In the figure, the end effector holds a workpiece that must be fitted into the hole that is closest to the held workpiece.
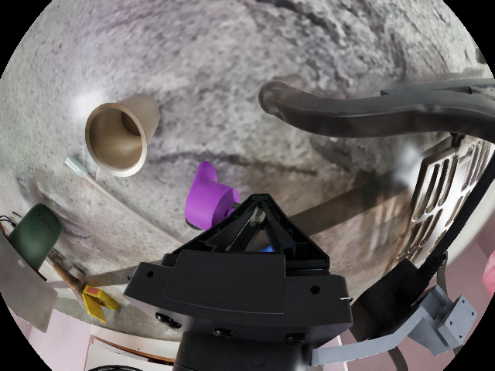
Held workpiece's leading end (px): (233, 204)
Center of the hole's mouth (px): (226, 212)
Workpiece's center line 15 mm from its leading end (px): (249, 211)
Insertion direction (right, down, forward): [-0.88, -0.30, 0.37]
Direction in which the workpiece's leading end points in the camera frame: [-0.85, -0.27, 0.45]
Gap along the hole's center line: 2.8 mm
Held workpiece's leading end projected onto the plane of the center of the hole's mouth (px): (230, 203)

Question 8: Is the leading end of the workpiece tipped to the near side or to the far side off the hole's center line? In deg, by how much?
Far side, 5°

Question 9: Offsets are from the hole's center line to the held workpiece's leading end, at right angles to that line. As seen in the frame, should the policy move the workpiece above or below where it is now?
Below

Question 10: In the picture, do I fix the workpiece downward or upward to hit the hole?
Fix it downward in the picture.

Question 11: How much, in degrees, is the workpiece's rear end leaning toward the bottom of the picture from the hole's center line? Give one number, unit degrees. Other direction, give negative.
0
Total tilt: 5°
